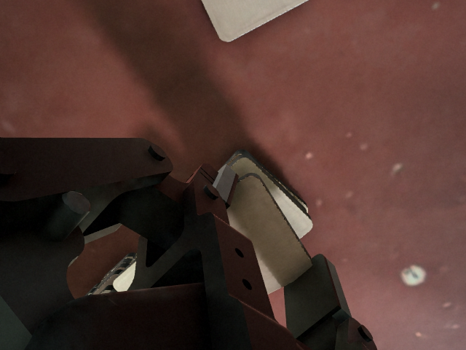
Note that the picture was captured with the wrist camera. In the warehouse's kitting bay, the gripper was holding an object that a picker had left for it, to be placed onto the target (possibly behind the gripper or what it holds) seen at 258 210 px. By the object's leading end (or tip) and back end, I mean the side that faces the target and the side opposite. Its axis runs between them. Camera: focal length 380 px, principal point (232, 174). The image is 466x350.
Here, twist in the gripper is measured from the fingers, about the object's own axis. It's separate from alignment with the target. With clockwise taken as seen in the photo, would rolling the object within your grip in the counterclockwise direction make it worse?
No
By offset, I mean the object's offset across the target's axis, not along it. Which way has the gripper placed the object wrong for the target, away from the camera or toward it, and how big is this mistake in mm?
Away from the camera, 0.8 mm.
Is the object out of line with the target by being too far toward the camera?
No
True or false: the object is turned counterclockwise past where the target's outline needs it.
False
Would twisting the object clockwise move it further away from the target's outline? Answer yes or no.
Yes
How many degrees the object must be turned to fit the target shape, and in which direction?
13° counterclockwise
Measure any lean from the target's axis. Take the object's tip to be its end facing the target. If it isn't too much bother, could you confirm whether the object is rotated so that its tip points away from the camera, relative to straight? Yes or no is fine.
Yes
